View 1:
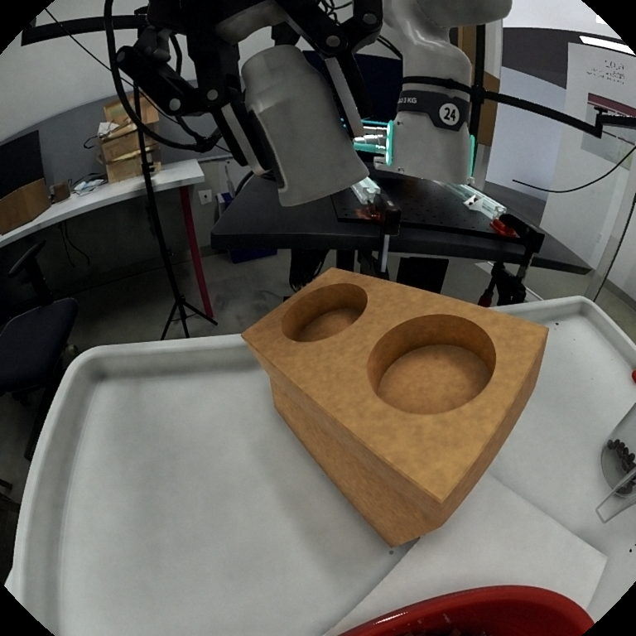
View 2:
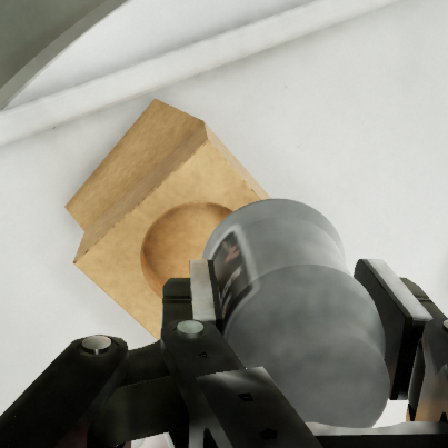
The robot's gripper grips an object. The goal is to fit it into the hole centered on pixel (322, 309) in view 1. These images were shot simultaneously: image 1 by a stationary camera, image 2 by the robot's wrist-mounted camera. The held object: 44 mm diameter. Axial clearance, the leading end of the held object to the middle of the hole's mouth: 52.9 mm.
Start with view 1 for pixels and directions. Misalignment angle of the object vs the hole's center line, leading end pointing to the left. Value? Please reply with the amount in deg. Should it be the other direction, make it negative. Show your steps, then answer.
Leading end at (324, 188)
50 mm back along its center line: (285, 92)
If it were straight, that would be at (283, 93)
The difference has a component of 1.3 px to the right
At about 2.25 px/mm, that's 1.3 / 2.25 = 0.6 mm
Its back end leans asin(0.6 / 50) = 1° that way, so its leading end points to the left
So: 1

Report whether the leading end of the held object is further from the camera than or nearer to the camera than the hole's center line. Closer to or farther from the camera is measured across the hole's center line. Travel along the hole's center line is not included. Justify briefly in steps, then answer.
View 1: leading end at (324, 188), hole at (322, 309)
View 2: leading end at (271, 267), hole at (199, 258)
Let g be the gap along the axis, d the offset away from view 1's camera, and s the offset to the right in view 1
s ≈ 23.5 mm
In view 1 it looks 51.5 mm out along the axis: 0.85 g + 0.52 d - 0.05 s = 51.5
In view 2 it looks 4.8 mm out along the axis: 0.38 g - 0.92 d - 0.1 s = 4.8
Solving: g = 53.3 mm, d = 14.2 mm
So: Further

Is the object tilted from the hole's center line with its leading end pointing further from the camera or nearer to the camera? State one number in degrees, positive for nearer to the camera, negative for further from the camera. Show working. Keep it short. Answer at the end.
If it were straight, the object would be seen about 81° from end-on
It's seen about 81° from end-on
Its back end leans 81 - 81 = 0°
So: 0
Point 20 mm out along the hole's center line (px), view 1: (307, 276)
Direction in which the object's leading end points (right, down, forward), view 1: [0.35, 0.77, 0.53]
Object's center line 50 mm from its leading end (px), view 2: (305, 351)
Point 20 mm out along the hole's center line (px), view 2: (201, 279)
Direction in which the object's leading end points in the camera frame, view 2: [-0.06, -0.44, 0.89]
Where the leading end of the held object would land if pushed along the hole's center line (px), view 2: (252, 212)
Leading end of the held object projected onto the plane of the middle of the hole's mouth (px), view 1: (359, 280)

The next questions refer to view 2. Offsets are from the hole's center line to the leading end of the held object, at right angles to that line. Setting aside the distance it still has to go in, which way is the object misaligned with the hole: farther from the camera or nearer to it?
Nearer
